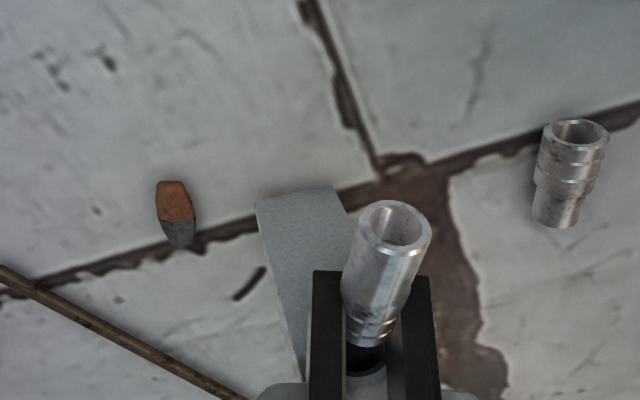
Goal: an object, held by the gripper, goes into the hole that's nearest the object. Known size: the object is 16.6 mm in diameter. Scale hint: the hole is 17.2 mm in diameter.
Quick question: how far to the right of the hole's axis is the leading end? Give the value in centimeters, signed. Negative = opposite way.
0.2
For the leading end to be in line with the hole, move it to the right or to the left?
left
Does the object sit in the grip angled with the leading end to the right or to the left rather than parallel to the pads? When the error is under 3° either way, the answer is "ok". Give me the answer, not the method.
ok
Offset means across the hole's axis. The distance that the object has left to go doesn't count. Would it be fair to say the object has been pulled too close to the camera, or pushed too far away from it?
pulled
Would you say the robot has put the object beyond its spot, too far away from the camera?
No
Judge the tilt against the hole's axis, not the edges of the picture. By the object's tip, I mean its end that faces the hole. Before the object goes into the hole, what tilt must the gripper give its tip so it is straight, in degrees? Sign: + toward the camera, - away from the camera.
+7°
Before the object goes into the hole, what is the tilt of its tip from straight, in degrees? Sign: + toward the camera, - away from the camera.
-7°
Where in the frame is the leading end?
[362, 319]
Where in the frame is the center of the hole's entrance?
[356, 344]
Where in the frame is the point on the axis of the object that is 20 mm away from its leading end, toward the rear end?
[377, 276]
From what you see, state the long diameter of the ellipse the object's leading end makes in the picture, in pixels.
63
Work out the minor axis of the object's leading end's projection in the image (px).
54
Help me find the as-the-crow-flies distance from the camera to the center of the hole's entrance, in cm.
14.7 cm
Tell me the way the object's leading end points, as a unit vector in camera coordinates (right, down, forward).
[-0.11, 0.68, 0.72]
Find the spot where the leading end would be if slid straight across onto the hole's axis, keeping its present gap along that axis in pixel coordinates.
[354, 315]
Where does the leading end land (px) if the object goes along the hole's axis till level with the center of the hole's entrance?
[363, 348]
